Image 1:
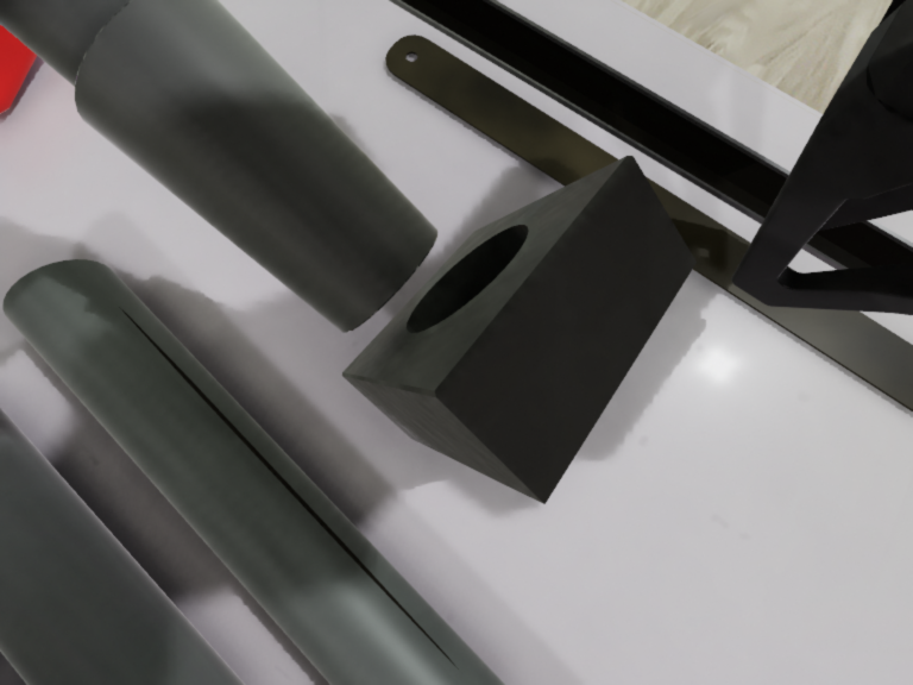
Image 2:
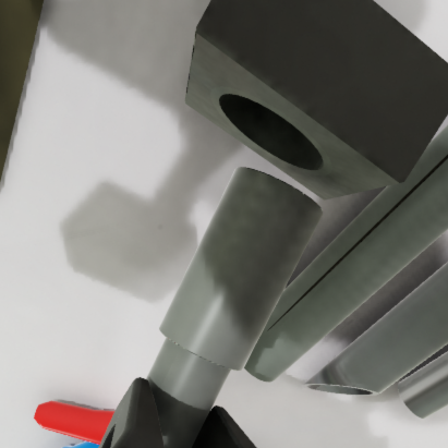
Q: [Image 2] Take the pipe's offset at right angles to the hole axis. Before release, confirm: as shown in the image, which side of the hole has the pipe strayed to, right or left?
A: Right

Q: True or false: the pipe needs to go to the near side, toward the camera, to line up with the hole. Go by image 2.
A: True

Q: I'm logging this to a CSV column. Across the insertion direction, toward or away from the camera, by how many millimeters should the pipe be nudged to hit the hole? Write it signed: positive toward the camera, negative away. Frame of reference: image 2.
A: 6.1

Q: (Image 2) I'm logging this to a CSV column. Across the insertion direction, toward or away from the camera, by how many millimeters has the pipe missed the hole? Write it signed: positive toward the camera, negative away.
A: -6.1

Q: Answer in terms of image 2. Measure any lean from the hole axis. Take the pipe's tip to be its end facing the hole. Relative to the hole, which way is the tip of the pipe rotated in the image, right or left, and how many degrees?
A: Left, 5 degrees
